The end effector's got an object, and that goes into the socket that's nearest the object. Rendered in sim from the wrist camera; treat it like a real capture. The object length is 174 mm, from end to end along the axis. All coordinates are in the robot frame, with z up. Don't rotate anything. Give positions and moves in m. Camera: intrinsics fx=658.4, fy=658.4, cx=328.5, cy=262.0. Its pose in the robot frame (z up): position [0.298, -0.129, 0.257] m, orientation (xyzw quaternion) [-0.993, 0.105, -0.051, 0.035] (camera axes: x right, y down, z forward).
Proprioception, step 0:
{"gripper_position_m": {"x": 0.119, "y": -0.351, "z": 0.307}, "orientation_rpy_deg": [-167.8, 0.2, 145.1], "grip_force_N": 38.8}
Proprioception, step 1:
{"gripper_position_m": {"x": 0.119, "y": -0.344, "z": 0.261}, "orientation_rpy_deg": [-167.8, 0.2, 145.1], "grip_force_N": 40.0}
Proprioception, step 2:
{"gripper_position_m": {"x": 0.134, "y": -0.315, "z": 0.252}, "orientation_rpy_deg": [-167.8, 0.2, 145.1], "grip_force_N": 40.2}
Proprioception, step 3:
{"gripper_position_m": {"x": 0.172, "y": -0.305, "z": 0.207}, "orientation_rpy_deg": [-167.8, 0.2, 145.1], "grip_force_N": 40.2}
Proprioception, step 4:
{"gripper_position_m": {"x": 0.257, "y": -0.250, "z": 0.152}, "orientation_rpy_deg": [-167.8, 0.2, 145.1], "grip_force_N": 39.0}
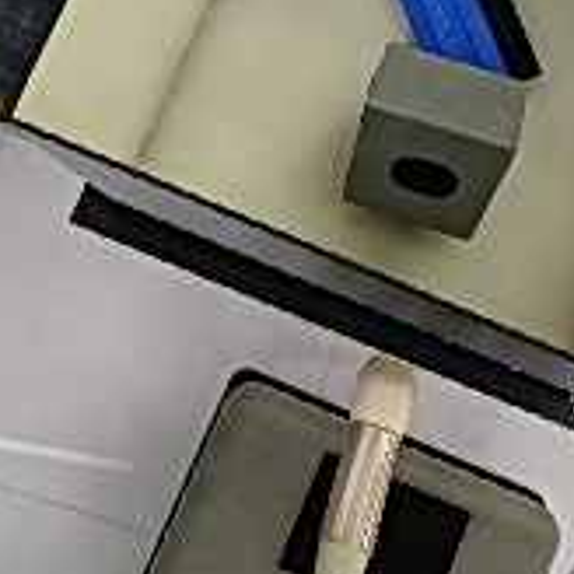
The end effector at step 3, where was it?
{"x": 0.172, "y": -0.305, "z": 0.207}
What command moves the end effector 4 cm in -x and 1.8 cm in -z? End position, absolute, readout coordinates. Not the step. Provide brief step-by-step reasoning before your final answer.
Now at {"x": 0.257, "y": -0.250, "z": 0.152}
Move by {"x": -0.040, "y": 0.000, "z": -0.018}
x: 0.257 - 0.040 = 0.217
y: -0.250 + 0.000 = -0.250
z: 0.152 - 0.018 = 0.134
Answer: {"x": 0.217, "y": -0.250, "z": 0.134}
